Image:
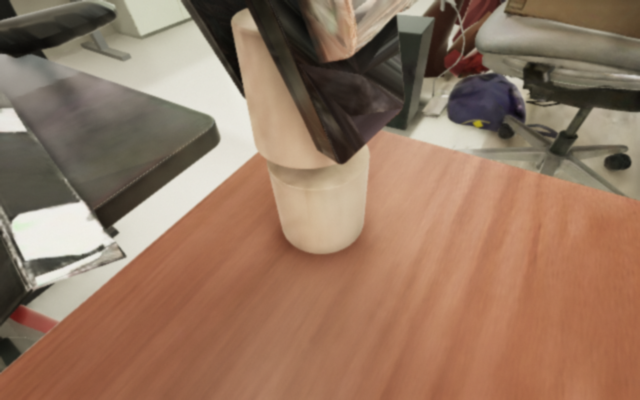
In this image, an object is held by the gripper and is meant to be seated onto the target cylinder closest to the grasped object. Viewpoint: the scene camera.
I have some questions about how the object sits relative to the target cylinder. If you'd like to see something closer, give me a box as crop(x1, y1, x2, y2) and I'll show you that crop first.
crop(150, 30, 380, 260)
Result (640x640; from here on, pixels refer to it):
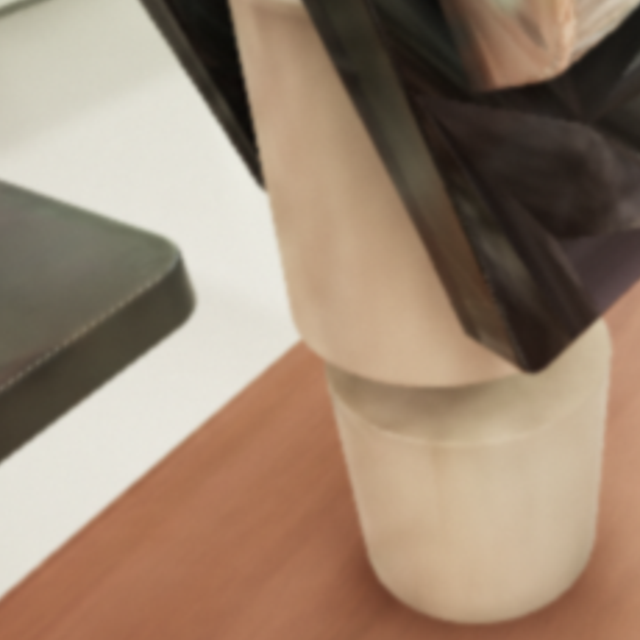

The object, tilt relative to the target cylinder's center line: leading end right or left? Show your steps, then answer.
Leading end at (440, 297)
10 mm back along its center line: (434, 201)
If it were straight, that would be at (429, 203)
The difference has a component of 5.6 px right
At about 11.18 px/mm, that's 5.6 / 11.18 = 0.5 mm
Its tail end leans asin(0.5 / 10) = 3° that way, so its leading end points left
=> Left

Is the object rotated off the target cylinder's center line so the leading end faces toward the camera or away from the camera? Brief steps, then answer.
If it were straight, the object would be seen about 55° from end-on
It's seen about 57° from end-on
Its tail end leans 57 - 55 = 2° away from the camera, so its leading end points toward the camera
=> Toward

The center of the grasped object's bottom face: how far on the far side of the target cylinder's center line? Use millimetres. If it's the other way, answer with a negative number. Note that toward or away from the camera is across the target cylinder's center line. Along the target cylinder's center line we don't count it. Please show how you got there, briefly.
Leading end at (440, 297), target cylinder at (466, 342)
Gap along the axis ≈ 4.3 mm
Pushed straight on, it lands at (444, 332)
Its miss has a component of 11.6 px away from the camera
Scale that way ≈ 6.11 px/mm
Offset = 11.6 / 6.11 = 1.9 mm
=> +1.9
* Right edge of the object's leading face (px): (587, 288)
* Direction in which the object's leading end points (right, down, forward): [0.02, 0.71, 0.70]
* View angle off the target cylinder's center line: 52°
